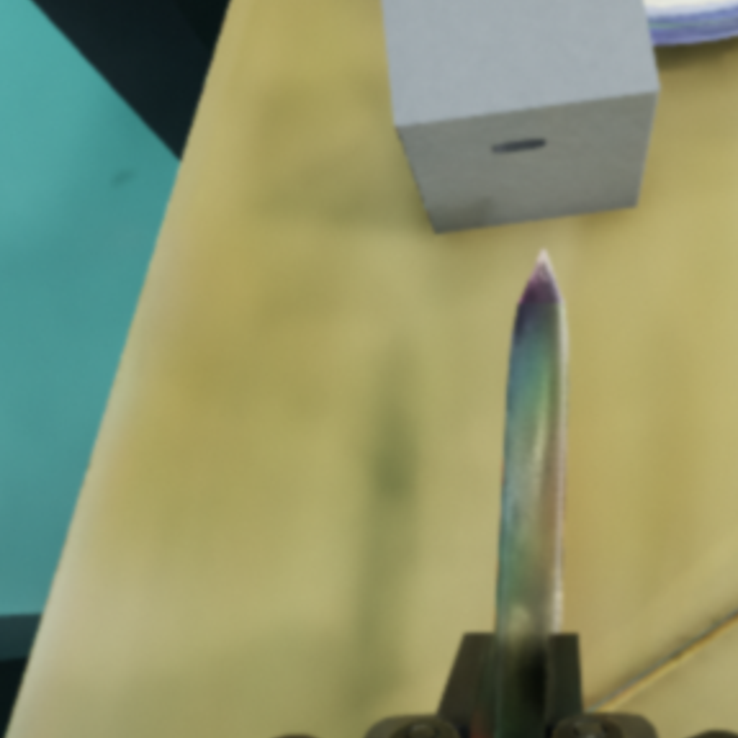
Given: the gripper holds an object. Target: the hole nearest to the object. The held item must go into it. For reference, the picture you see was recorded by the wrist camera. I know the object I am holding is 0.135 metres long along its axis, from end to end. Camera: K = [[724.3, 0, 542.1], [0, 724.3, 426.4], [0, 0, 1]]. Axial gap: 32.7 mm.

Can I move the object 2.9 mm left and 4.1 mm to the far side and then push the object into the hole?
No. Swing the object's tail end 10 deg right, pivoting on its leading end. Then make that move, and guide it straight in.
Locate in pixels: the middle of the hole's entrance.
(518, 146)
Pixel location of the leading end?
(543, 248)
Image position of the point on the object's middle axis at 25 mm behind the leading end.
(539, 341)
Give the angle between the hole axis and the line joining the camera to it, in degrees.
57
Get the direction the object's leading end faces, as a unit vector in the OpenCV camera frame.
[0.04, -0.97, 0.22]
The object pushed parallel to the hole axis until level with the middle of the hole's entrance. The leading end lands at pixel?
(527, 135)
